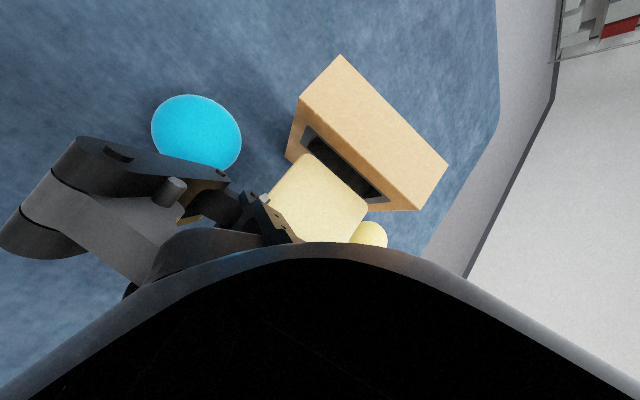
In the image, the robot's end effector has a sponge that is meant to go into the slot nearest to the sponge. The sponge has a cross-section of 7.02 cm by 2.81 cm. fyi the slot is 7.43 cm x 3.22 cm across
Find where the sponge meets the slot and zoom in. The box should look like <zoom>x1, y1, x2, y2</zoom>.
<zoom>270, 110, 430, 270</zoom>
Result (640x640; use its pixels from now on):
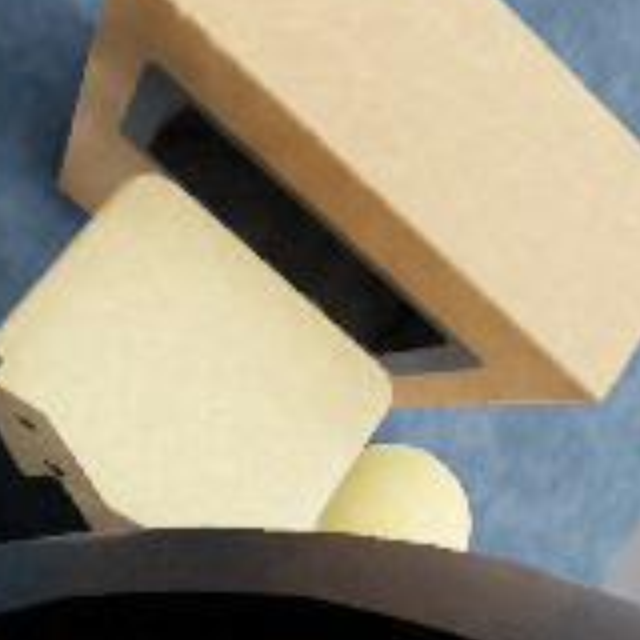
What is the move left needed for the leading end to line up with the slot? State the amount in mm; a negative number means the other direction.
+0.5
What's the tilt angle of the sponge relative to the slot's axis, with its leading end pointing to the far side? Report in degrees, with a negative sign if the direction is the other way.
+2
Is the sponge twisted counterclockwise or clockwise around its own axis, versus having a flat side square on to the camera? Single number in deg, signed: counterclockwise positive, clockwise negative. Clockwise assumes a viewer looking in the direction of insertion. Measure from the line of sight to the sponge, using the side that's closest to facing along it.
-11
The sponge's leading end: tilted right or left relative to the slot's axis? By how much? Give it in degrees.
1° left
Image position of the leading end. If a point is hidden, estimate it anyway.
[257, 285]
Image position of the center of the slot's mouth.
[290, 241]
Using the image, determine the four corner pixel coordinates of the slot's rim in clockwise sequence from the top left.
[176, 92], [453, 344], [377, 355], [145, 150]
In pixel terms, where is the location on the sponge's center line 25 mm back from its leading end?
[189, 376]
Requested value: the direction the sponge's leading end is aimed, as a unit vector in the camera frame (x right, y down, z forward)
[0.59, -0.77, 0.24]
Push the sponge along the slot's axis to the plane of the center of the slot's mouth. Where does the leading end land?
[291, 243]
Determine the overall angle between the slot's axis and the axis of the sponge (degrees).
2
